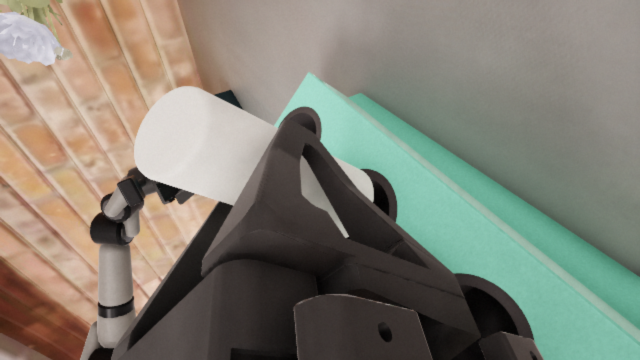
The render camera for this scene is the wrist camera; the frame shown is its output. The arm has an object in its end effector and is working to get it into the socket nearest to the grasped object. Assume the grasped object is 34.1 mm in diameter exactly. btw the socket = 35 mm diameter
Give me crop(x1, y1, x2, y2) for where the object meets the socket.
crop(100, 20, 430, 350)
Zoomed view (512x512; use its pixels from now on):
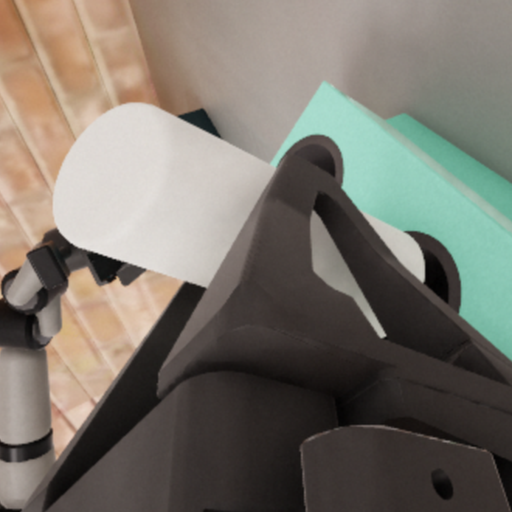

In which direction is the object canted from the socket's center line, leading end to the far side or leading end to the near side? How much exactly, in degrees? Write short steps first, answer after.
If it were straight, the object would be seen about 38° from end-on
It's seen about 50° from end-on
Its back end leans 50 - 38 = 12° to the far side, so its leading end points to the near side
So: 12° to the near side

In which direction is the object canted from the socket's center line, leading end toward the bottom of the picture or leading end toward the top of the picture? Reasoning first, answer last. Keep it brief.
Leading end at (384, 285)
50 mm back along its center line: (242, 227)
If it were straight, that would be at (256, 249)
The difference has a component of 18.9 px toward the top of the picture
At about 4.11 px/mm, that's 18.9 / 4.11 = 4.6 mm
Its back end leans asin(4.6 / 50) = 5° that way, so its leading end points toward the bottom of the picture
So: down

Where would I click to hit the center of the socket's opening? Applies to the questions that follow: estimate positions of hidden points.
(400, 297)

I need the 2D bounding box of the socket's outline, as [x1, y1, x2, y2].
[357, 243, 448, 353]

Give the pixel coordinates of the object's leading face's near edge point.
(423, 294)

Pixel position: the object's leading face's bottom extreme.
(366, 338)

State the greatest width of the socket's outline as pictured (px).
111

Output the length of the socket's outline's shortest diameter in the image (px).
90

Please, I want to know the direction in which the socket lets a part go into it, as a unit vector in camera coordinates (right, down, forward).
[0.66, 0.22, 0.72]

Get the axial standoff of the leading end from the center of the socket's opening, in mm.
9.0

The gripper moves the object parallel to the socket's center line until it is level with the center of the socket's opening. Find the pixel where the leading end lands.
(401, 289)
